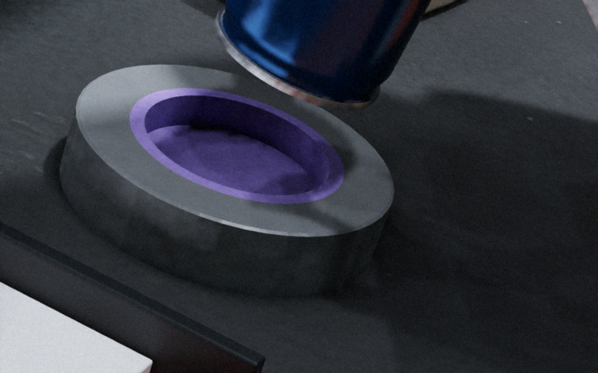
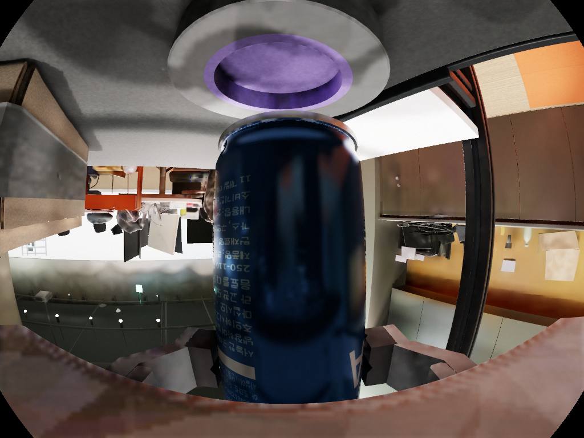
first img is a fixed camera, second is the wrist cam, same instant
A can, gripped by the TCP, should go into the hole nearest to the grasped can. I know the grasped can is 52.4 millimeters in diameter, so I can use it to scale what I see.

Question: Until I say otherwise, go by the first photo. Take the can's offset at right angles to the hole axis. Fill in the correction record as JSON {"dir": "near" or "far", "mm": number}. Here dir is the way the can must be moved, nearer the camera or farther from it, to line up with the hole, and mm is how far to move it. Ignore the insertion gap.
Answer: {"dir": "far", "mm": 4}
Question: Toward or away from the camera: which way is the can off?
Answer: Toward the camera
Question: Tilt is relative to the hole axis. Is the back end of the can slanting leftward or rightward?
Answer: It slants rightward.
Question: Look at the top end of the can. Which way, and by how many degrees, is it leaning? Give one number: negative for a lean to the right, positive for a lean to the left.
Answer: -8.2°
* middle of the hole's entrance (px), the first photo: (237, 143)
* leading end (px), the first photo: (295, 58)
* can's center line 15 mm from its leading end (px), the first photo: (318, 15)
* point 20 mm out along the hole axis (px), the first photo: (256, 85)
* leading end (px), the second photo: (288, 146)
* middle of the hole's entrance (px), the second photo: (277, 82)
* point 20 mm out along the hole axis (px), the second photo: (276, 122)
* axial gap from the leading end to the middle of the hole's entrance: 33 mm
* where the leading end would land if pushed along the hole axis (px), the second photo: (289, 73)
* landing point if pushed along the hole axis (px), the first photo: (263, 157)
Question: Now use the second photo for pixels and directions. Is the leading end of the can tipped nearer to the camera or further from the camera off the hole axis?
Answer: further
